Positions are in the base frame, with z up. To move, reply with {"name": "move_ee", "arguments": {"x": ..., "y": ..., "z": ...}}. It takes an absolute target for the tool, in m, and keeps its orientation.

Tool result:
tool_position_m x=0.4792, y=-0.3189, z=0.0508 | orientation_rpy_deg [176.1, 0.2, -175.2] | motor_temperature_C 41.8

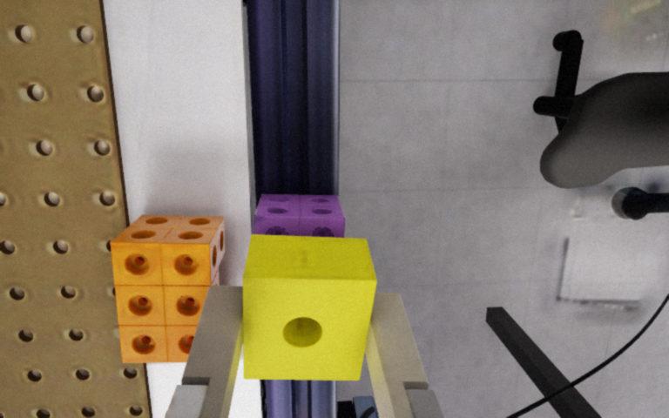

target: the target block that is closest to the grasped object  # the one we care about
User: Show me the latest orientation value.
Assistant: [176.1, 0.2, -175.2]
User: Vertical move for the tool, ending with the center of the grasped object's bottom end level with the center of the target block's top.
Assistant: {"name": "move_ee", "arguments": {"x": 0.4792, "y": -0.3189, "z": 0.0422}}
